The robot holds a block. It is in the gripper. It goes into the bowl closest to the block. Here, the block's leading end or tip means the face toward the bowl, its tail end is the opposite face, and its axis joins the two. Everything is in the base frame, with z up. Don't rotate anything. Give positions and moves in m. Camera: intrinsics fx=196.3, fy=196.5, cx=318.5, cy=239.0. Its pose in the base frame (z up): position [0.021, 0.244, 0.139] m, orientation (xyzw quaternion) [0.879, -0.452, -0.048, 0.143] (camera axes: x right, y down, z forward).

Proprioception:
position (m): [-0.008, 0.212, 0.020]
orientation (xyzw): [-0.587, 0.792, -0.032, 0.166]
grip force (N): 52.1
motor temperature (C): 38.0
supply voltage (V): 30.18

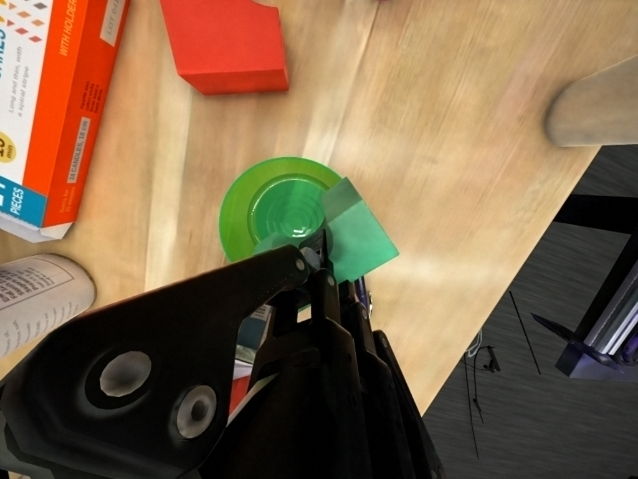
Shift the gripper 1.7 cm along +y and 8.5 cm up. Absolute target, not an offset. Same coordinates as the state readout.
[-0.008, 0.229, 0.105]
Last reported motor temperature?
38.0 C
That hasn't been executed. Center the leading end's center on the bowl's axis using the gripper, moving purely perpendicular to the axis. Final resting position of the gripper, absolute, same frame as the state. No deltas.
[-0.026, 0.221, 0.020]
